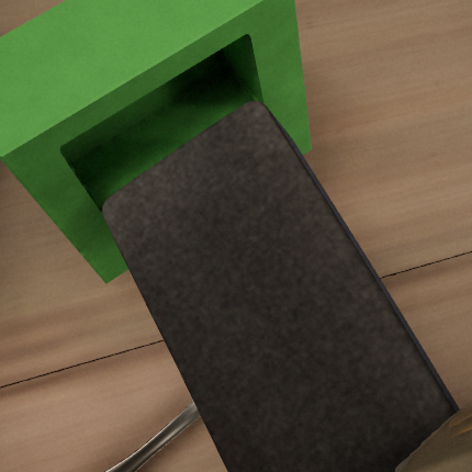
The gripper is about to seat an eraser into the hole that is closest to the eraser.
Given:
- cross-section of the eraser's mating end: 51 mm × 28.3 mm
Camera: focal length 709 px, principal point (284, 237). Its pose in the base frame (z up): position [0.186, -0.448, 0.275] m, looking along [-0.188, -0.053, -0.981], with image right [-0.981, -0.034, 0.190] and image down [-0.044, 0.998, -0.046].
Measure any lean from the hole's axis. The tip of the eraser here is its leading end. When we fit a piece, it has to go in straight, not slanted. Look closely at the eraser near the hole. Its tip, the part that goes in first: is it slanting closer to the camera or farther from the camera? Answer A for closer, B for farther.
A
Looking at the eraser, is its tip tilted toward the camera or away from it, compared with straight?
toward
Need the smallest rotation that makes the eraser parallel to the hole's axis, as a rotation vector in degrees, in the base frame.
[9, 2, 6]
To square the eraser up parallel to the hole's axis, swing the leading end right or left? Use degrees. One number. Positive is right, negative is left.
-8
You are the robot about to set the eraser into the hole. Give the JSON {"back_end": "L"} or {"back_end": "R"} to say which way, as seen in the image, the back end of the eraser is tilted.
{"back_end": "L"}
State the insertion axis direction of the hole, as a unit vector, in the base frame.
[0.52, -0.71, -0.48]
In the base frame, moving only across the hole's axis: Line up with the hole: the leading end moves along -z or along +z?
+z
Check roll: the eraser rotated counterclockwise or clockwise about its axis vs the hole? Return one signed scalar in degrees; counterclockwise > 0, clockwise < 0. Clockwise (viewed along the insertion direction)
+16
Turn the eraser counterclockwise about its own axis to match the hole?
no
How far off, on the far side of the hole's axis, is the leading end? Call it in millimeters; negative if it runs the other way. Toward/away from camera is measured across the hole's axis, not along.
+11.1
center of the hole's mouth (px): (172, 127)
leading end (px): (196, 162)
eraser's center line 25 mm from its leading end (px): (238, 238)
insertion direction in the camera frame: [-0.57, -0.71, 0.41]
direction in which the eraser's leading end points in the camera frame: [-0.48, -0.83, 0.30]
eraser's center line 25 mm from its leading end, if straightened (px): (246, 226)
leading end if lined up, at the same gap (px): (183, 141)
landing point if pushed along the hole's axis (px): (185, 148)
